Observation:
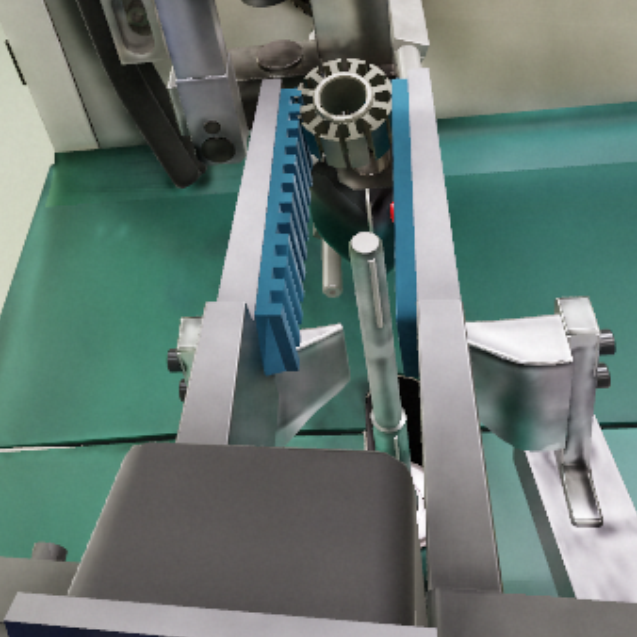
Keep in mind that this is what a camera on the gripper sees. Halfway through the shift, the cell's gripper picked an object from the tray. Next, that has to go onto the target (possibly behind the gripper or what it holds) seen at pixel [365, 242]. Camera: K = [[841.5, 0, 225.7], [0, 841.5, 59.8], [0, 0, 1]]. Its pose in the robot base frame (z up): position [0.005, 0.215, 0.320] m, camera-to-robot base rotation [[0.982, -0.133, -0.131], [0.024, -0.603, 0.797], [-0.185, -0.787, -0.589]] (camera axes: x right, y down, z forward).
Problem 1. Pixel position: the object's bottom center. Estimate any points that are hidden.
(350, 129)
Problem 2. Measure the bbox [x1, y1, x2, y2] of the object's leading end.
[303, 91, 397, 171]
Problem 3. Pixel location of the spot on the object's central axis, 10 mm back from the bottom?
(343, 99)
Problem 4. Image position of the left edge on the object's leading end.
(303, 136)
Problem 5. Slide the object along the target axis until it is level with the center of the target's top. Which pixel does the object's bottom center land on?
(367, 263)
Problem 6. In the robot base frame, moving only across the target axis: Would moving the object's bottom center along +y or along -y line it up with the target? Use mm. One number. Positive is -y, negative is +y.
-5.9
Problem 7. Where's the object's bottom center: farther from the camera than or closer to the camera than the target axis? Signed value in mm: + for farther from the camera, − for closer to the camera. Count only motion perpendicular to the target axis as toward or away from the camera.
-5.9
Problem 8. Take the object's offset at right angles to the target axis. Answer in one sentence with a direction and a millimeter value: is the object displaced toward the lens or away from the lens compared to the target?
It is displaced 5.9 mm toward the lens.
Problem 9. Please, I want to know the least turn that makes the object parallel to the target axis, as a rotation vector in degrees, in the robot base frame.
[-15, 3, 0]
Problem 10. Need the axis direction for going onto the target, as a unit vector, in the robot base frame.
[0.00, 0.00, -1.00]
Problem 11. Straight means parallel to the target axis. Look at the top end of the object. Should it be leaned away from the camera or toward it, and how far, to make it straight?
Away from the camera, 15 degrees
